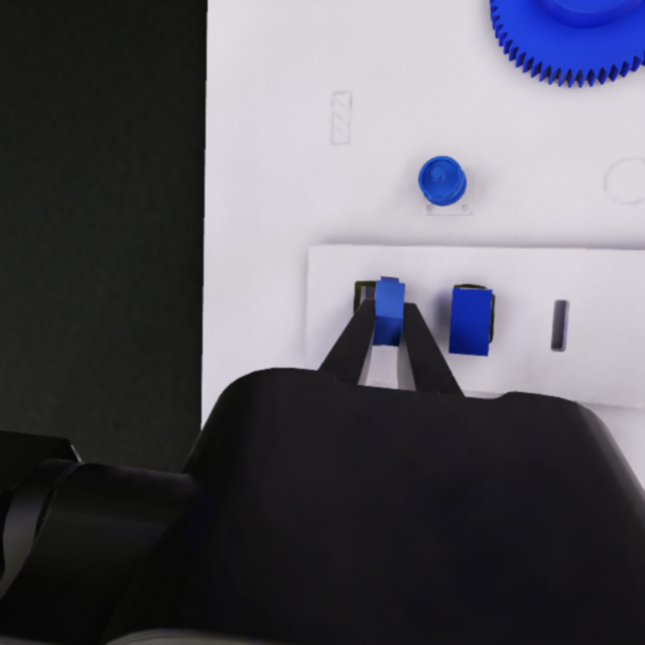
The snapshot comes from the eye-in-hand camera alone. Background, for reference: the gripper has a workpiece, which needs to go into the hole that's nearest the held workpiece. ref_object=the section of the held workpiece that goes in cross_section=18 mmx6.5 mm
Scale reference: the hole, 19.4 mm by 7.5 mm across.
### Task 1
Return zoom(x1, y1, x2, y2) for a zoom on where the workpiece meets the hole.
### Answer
zoom(310, 240, 470, 400)
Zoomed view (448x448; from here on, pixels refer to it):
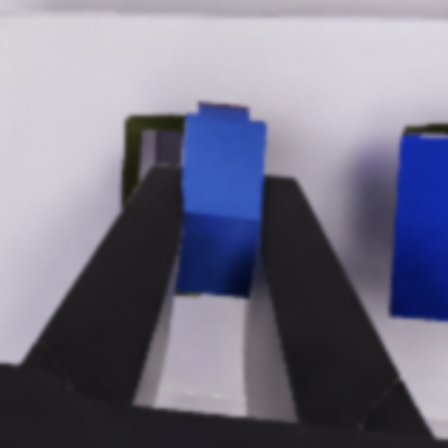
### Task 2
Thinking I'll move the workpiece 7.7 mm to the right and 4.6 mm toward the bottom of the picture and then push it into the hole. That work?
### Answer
No. That move goes the wrong way. Tilt the workpiece's back end 11° to the left and 19° toward the top of the picture, pivoting on its leading end. Roll it 5° anticlockwise, as seen from its back end. Shift the workpiece 7.7 mm to the left and 4.6 mm toward the bottom of the picture. Then push it straight in.
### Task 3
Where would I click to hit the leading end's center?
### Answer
(216, 170)
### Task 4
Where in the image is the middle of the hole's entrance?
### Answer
(164, 203)
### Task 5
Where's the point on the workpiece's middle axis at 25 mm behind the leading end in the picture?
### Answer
(216, 249)
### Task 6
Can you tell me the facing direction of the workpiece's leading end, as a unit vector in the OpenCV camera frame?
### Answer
[0.11, -0.39, 0.91]
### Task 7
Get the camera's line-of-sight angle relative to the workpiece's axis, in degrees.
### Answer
21°
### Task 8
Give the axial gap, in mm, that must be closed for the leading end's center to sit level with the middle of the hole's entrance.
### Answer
Unclear when looking along the axis: about 0 to 17 mm. A look from the side would help.
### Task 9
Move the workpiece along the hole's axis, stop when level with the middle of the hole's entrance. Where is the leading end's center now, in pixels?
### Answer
(222, 169)
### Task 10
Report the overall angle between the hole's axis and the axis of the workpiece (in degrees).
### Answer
22°
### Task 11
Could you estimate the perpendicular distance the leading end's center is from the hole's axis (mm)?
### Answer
8.9 mm
